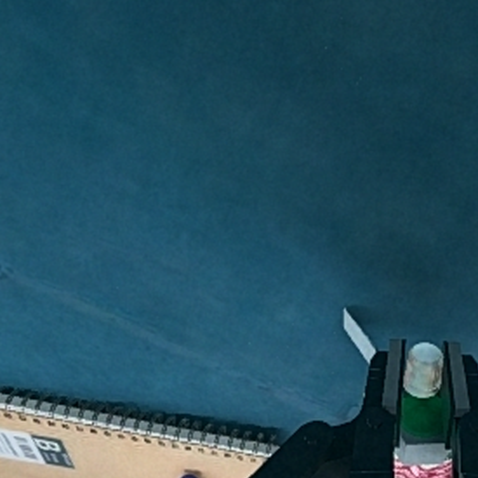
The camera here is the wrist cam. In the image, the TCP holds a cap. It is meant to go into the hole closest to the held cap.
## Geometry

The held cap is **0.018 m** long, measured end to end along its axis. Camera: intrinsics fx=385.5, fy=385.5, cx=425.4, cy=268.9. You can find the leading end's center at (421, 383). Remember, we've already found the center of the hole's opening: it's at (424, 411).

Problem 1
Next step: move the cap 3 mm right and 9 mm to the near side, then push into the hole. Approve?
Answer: Not yet. Swing the cap's tail end 5.4° to the near side, pivoting on its leading end. Then make that move, and slide it straight in.
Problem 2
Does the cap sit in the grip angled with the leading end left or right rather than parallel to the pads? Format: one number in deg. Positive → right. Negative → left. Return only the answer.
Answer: -3.1
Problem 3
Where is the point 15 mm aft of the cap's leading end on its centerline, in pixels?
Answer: (426, 357)
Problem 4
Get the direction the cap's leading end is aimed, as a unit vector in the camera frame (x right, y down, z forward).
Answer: [-0.12, 0.86, 0.49]
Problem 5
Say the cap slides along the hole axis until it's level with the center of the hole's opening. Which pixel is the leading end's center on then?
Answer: (420, 393)
